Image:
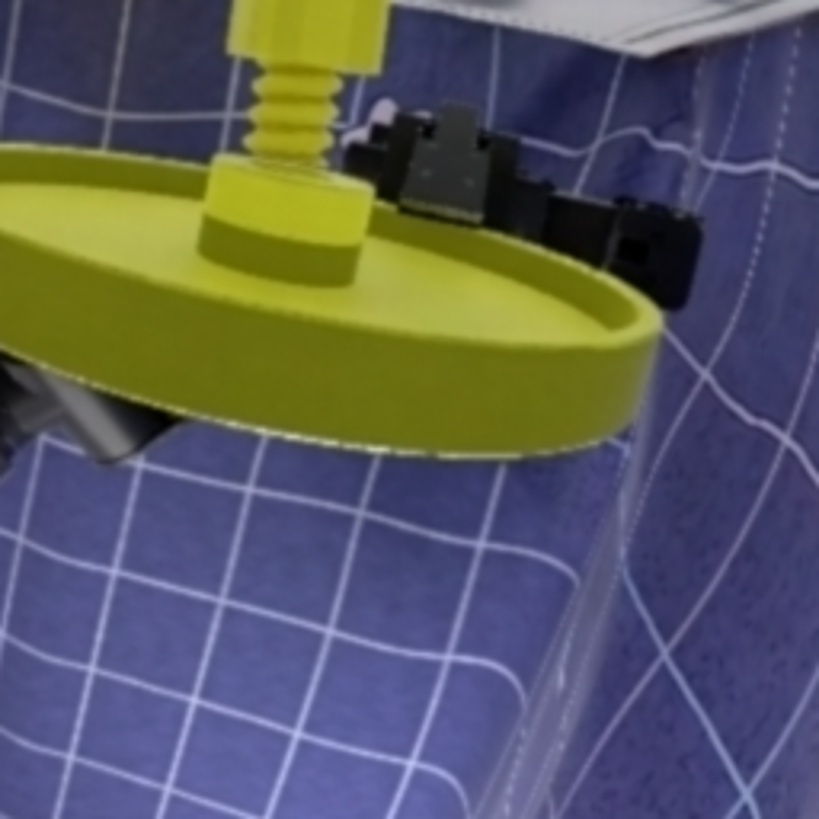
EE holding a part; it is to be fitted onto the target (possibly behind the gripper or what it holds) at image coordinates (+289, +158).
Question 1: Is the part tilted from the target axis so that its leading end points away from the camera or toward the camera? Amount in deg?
Toward, 1°
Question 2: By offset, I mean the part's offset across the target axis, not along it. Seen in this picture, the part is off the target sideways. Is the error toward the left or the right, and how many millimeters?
Toward the right, 1.8 mm
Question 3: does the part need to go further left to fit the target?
yes
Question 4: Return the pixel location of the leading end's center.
(294,171)
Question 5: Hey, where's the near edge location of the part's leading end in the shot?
(293,179)
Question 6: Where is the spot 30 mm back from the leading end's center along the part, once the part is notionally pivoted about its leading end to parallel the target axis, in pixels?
(273,288)
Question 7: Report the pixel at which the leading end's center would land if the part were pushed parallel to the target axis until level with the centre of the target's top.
(296,159)
